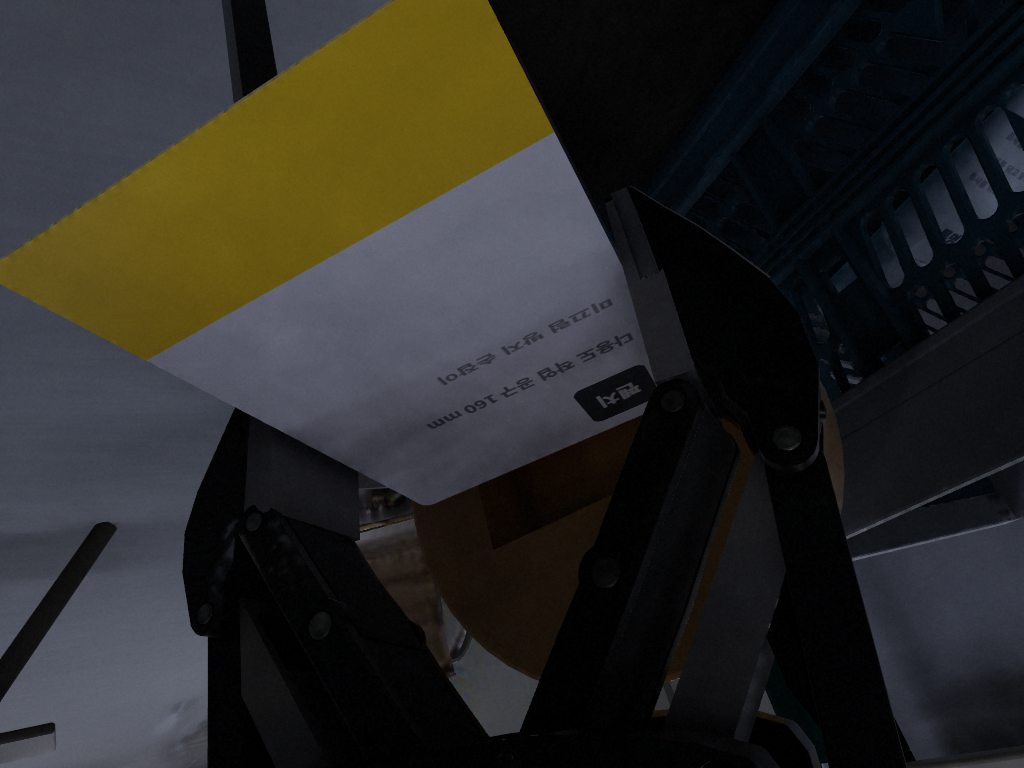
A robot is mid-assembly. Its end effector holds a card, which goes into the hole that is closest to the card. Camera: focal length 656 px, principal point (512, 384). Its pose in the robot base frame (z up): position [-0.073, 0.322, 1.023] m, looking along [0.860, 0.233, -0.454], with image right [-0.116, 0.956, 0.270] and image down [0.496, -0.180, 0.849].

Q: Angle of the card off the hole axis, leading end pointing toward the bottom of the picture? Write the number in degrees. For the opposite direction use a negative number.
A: 12

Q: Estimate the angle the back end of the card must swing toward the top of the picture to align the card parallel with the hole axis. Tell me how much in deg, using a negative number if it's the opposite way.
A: -12

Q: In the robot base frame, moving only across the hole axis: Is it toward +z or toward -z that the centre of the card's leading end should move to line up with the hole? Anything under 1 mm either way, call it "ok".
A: +z

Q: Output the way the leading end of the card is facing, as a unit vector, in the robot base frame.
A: [0.85, 0.52, 0.12]

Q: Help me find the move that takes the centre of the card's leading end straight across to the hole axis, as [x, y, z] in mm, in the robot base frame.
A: [1.3, -1.4, 7.4]

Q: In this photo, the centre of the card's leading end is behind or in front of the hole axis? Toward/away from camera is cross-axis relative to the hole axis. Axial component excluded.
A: behind

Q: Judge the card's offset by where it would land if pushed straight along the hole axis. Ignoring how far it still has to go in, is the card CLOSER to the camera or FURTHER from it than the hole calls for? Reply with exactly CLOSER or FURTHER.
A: FURTHER

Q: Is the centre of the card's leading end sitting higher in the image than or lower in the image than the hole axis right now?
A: higher

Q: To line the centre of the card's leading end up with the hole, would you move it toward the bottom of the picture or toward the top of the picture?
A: down

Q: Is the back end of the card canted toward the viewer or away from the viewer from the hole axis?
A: toward

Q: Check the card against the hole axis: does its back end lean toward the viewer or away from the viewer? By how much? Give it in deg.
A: 2° toward

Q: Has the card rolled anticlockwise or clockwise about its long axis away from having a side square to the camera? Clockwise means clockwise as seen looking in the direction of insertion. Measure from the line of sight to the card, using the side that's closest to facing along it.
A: clockwise

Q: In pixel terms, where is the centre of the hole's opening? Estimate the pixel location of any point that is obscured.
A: (579, 448)

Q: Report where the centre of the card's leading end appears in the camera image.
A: (534, 403)

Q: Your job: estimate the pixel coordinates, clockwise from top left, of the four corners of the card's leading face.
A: (411, 407), (643, 299), (685, 398), (426, 506)

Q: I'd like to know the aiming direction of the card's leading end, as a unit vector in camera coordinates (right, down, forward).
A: [0.43, 0.43, 0.80]

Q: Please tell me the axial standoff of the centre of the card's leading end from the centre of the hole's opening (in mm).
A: 23

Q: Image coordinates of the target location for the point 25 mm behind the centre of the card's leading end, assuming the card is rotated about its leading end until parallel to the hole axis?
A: (476, 377)

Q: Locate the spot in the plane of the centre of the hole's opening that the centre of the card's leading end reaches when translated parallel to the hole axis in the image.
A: (576, 421)
